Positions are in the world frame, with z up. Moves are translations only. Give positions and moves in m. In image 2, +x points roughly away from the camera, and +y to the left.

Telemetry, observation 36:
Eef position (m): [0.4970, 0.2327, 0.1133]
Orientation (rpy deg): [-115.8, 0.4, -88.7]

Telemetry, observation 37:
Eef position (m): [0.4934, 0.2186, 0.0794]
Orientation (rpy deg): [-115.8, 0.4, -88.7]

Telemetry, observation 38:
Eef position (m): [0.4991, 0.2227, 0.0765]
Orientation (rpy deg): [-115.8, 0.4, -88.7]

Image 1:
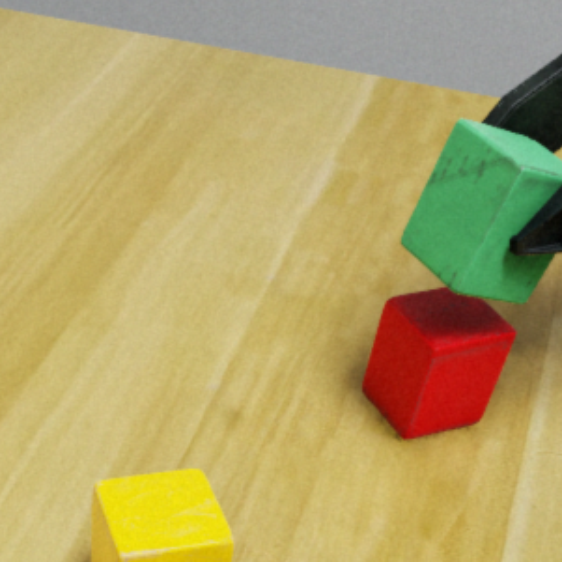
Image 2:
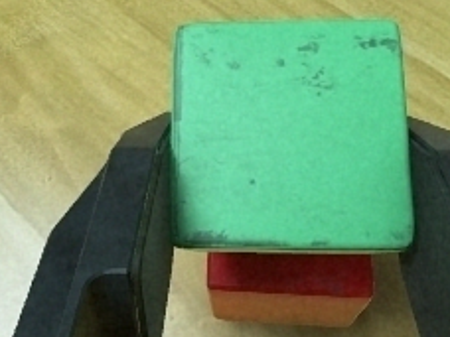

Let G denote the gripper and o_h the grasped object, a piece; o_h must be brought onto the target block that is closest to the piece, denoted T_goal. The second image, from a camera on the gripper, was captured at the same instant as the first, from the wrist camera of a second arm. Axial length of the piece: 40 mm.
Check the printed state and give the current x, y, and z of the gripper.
[0.4991, 0.2227, 0.0765]

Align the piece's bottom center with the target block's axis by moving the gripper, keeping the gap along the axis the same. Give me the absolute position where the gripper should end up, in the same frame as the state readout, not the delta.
[0.4938, 0.2189, 0.0765]

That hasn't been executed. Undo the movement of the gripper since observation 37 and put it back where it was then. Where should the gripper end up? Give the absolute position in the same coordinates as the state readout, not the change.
[0.4934, 0.2186, 0.0794]

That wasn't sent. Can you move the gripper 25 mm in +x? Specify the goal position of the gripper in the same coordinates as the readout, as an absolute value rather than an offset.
[0.5241, 0.2227, 0.0765]
